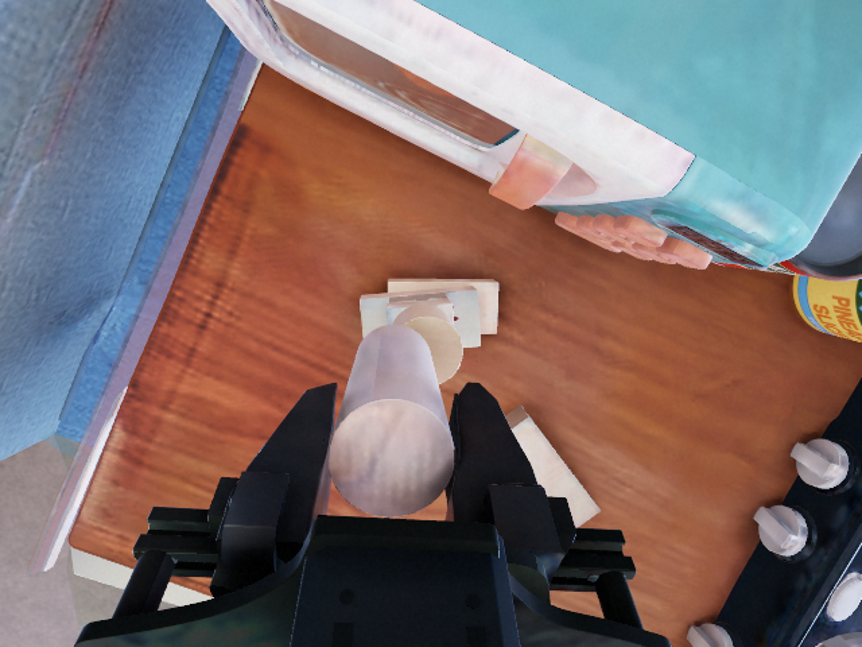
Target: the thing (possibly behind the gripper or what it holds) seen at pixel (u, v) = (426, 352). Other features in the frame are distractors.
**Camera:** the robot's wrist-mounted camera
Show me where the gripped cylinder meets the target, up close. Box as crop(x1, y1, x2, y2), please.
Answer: crop(260, 310, 490, 540)
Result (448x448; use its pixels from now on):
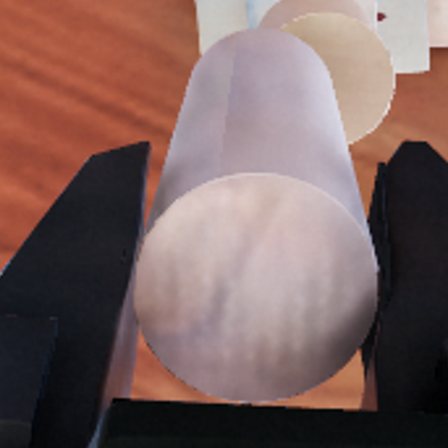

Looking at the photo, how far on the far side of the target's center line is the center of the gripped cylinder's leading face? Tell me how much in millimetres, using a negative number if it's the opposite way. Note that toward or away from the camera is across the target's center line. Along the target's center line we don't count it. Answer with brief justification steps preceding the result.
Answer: Leading end at [260, 99], target at [324, 82]
Gap along the axis ≈ 3.5 mm
Pushed straight on, it lands at [260, 94]
Its miss has a component of 1.7 px away from the camera
Scale that way ≈ 4.65 px/mm
Offset = 1.7 / 4.65 = 0.4 mm
Final answer: 0.4

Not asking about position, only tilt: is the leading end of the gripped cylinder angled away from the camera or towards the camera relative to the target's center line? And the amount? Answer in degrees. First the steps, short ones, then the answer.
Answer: Leading end at [260, 99]
50 mm back along its center line: [258, 182]
If it were straight, that would be at [264, 185]
The difference has a component of 4.4 px towards the camera
At about 6.04 px/mm, that's 4.4 / 6.04 = 0.7 mm
Its back end leans asin(0.7 / 50) = 1° that way, so its leading end points away from the camera
Final answer: 1° away

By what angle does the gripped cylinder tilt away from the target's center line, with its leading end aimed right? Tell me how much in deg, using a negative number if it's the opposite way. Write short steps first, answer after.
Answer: Leading end at [260, 99]
50 mm back along its center line: [258, 182]
If it were straight, that would be at [264, 185]
The difference has a component of 4.8 px left
At about 6.4 px/mm, that's 4.8 / 6.4 = 0.7 mm
Its back end leans asin(0.7 / 50) = 1° that way, so its leading end points right
Final answer: 1

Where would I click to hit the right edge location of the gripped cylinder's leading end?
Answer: [332, 87]

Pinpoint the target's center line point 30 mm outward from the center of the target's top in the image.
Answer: [336, 124]

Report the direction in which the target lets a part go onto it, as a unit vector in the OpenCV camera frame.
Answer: [-0.08, -0.20, 0.98]

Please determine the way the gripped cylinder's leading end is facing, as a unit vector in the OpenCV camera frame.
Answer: [-0.06, -0.19, 0.98]
